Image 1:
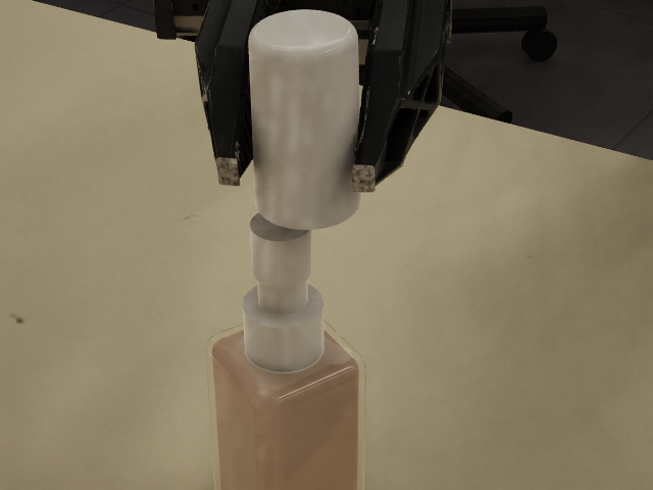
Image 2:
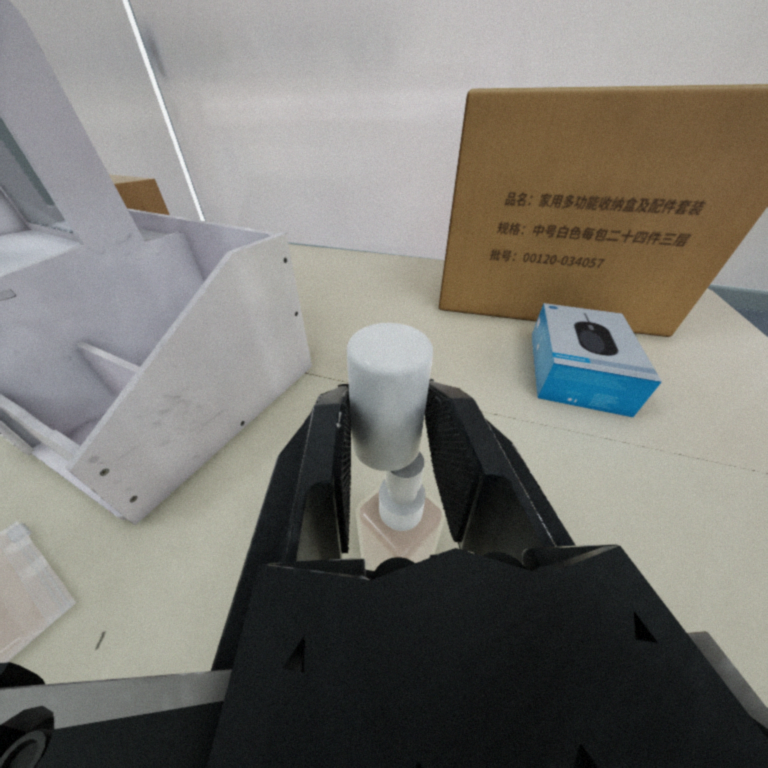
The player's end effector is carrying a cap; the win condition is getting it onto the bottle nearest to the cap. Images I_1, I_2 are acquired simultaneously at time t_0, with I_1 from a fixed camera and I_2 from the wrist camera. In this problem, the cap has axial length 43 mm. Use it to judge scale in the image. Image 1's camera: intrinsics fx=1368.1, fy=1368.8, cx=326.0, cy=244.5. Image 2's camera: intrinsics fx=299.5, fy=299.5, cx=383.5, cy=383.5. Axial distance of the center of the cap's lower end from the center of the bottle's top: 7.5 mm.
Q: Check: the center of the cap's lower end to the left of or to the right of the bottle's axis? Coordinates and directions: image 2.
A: left
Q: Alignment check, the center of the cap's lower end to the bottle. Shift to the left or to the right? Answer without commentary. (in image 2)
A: right
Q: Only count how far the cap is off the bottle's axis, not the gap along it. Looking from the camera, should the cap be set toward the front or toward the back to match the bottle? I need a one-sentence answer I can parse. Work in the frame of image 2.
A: It should be set toward the front.
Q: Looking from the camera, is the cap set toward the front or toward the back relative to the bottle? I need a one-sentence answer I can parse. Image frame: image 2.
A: It is set toward the back.
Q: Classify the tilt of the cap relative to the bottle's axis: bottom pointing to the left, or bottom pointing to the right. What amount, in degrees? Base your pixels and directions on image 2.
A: 0.9° left
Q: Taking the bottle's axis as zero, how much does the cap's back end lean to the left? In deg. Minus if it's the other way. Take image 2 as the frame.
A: -0.9
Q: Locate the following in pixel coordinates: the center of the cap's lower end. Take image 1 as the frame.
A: [308, 201]
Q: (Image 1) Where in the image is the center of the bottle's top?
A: [280, 220]
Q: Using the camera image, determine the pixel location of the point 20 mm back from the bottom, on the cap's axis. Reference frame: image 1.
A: [305, 123]
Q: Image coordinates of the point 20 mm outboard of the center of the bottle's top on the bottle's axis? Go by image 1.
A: [278, 146]
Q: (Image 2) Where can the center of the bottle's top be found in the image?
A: [405, 459]
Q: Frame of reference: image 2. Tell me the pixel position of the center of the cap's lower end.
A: [386, 442]
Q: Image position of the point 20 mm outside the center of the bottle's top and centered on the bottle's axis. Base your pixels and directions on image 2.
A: [408, 423]
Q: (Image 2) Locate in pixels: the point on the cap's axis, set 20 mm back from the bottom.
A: [387, 402]
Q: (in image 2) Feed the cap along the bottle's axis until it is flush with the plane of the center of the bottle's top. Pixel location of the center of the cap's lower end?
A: [386, 455]
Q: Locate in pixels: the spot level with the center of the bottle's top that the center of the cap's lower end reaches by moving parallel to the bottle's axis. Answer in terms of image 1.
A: [308, 228]
